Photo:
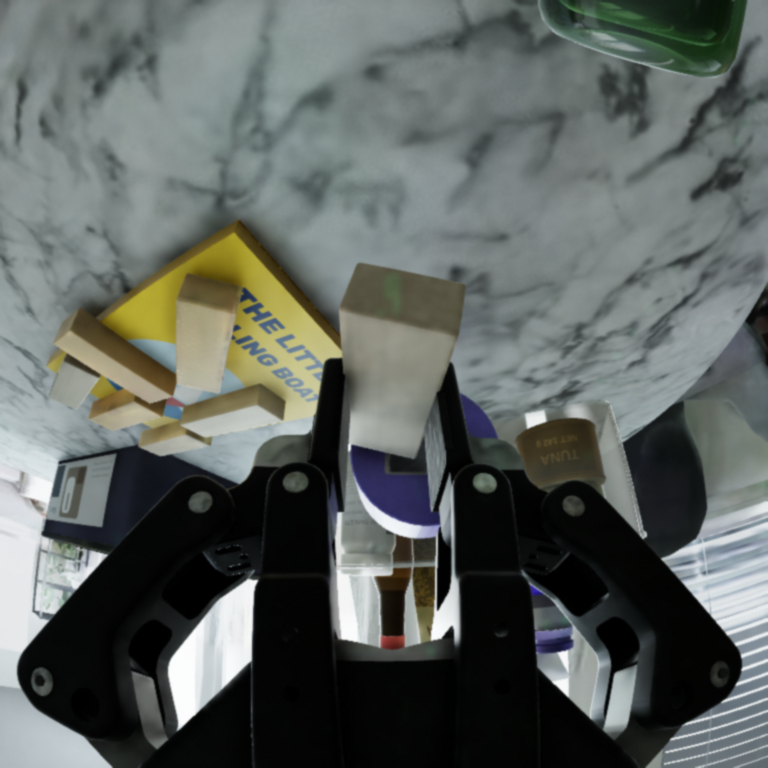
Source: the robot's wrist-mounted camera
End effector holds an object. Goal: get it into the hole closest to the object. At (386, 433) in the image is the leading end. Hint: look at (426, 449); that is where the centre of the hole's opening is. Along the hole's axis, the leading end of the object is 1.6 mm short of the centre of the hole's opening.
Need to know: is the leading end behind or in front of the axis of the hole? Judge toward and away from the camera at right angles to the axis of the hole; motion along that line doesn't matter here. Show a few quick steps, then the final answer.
Leading end at (386, 433), hole at (426, 449)
Gap along the axis ≈ 1.6 mm
Pushed straight in, it lands at (386, 435)
Its miss has a component of 9.6 px away from the viewer
Scale that way ≈ 2.51 px/mm
Offset = 9.6 / 2.51 = 3.8 mm
So: Behind

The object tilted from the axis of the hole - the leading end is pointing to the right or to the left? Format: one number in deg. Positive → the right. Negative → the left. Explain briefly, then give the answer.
Leading end at (386, 433)
50 mm back along its center line: (396, 359)
If it were straight, that would be at (385, 360)
The difference has a component of 10.8 px to the right
At about 3.84 px/mm, that's 10.8 / 3.84 = 2.8 mm
Its tail end leans asin(2.8 / 50) = 3° that way, so its leading end points to the left
So: -3

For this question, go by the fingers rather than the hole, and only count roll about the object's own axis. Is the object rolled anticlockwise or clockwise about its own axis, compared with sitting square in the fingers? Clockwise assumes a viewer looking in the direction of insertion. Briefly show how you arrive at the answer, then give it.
Across its leading end, its midline runs from (353, 426) to (419, 441)
Square in the fingers, that would run from (352, 432) to (419, 434)
So it's rolled about 13° clockwise
So: Clockwise

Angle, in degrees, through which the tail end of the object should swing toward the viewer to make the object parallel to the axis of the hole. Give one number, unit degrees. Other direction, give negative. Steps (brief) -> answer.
Leading end at (386, 433)
50 mm back along its center line: (396, 359)
If it were straight, that would be at (385, 360)
The difference has a component of 2.6 px away from the viewer
At about 3.24 px/mm, that's 2.6 / 3.24 = 0.8 mm
Its tail end leans asin(0.8 / 50) = 1° that way, so its leading end points toward the viewer
So: 1

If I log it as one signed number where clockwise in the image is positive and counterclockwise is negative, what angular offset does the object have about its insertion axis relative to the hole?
12°

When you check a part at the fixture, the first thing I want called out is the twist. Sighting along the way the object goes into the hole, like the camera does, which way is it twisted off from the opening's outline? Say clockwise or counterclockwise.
clockwise
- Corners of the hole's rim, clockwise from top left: (389, 427), (462, 428), (464, 472), (388, 471)
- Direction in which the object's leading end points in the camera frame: [-0.05, 0.50, 0.87]
